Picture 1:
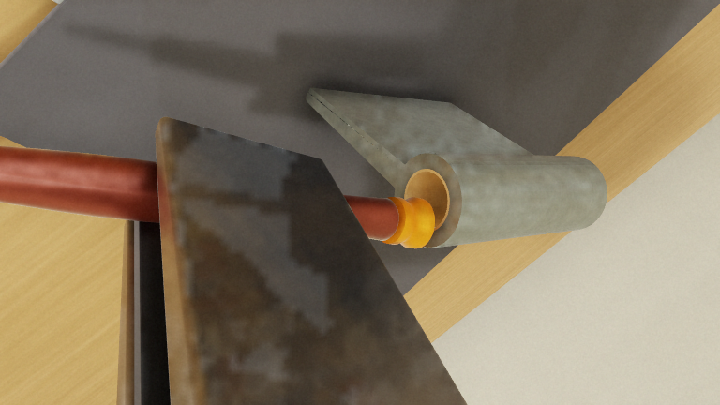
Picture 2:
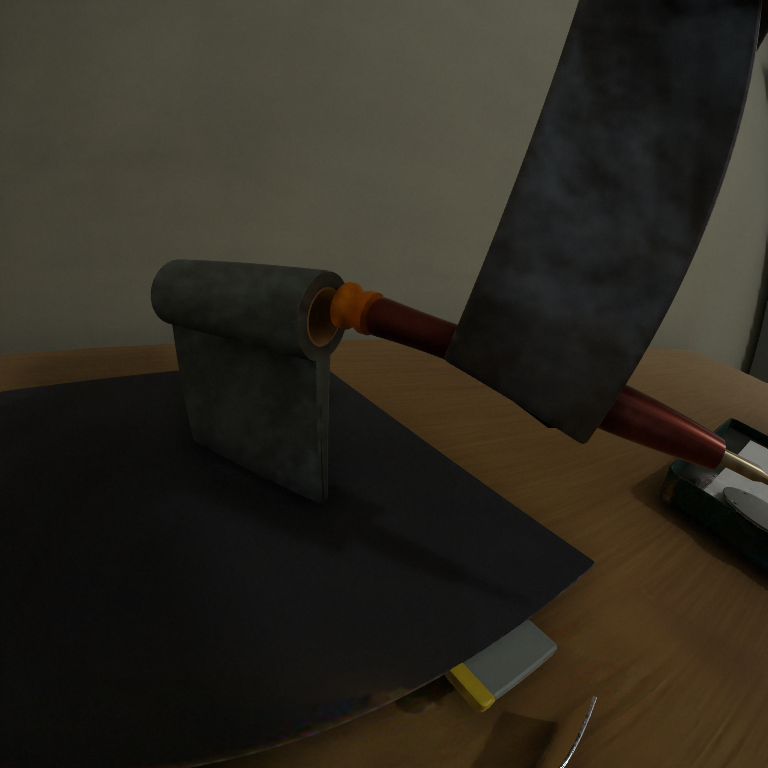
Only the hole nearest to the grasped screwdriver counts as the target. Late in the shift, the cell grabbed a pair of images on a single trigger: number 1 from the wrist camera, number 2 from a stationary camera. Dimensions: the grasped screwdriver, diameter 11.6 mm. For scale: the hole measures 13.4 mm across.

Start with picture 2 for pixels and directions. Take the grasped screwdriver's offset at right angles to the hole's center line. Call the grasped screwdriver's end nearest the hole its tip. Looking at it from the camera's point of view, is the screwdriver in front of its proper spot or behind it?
behind

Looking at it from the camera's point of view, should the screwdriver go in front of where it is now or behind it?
front

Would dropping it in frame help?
Yes

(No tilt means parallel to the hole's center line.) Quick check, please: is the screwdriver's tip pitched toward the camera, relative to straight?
No

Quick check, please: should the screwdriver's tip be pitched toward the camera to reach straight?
Yes

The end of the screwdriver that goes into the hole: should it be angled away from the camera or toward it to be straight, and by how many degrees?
Toward the camera, 4°

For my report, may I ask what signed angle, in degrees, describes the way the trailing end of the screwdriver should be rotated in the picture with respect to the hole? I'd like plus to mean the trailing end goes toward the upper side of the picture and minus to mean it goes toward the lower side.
+7°

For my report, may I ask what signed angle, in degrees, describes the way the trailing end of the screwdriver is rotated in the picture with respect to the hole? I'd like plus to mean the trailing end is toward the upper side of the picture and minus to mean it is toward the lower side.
-7°

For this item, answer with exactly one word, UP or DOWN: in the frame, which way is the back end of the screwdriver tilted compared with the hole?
DOWN
